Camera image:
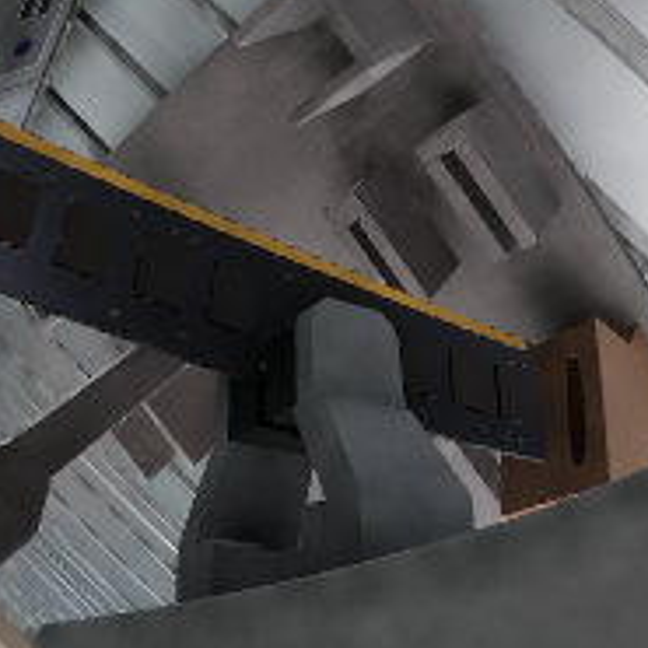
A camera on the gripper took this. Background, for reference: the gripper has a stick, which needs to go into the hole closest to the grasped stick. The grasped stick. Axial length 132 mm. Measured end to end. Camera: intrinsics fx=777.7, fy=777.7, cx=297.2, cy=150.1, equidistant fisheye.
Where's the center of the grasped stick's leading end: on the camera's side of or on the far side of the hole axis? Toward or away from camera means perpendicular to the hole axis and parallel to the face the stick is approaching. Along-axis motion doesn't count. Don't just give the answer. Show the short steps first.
Leading end at [538, 401], hole at [575, 407]
Gap along the axis ≈ 15.4 mm
Pushed straight in, it lands at [574, 424]
Its miss has a component of 7.9 px towards the camera
Scale that way ≈ 3.01 px/mm
Offset = 7.9 / 3.01 = 2.6 mm
Answer: camera's side

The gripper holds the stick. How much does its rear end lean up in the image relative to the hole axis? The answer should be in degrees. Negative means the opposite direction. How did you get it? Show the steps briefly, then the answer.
Leading end at [538, 401]
50 mm back along its center line: [365, 345]
If it were straight, that would be at [387, 303]
The difference has a component of 46.3 px down in the image
At about 5.18 px/mm, that's 46.3 / 5.18 = 8.9 mm
Its rear end leans asin(8.9 / 50) = 10° that way, so its leading end points up in the image
Answer: -10

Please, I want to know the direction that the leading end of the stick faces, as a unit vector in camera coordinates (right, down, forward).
[0.84, 0.39, 0.38]

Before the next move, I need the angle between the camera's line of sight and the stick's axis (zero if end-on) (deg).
44

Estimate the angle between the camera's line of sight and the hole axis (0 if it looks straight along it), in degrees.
41

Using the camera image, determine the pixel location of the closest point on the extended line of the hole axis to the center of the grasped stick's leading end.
[540, 384]

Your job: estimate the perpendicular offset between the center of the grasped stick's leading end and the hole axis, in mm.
4.5
